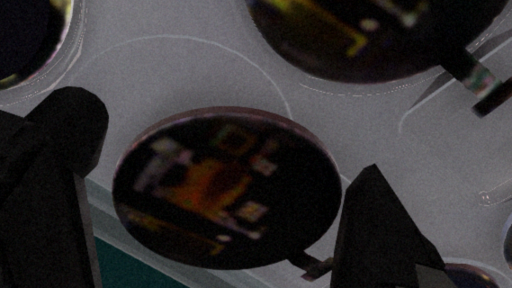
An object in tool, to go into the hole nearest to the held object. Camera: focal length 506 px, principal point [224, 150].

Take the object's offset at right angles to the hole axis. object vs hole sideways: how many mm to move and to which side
11.1 mm, left
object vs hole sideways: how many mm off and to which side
11.1 mm, right
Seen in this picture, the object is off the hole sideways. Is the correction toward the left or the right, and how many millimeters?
Toward the left, 11.1 mm
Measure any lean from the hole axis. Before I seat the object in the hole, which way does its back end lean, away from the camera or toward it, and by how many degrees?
Away from the camera, by 4 degrees.
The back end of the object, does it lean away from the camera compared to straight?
Yes
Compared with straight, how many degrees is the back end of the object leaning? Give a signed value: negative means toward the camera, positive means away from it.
+4°
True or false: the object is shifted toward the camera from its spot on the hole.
False
